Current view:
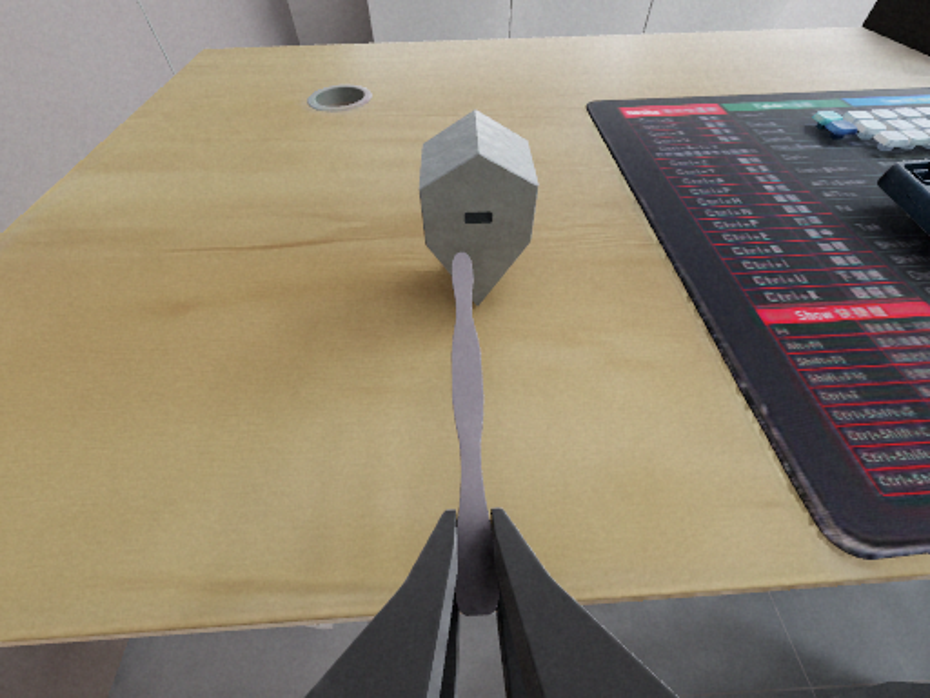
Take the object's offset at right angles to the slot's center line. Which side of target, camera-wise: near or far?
Near.

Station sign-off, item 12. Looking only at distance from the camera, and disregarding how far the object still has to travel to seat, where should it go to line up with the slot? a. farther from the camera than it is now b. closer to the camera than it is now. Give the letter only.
a

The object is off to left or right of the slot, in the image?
Left

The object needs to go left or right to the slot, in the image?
Right
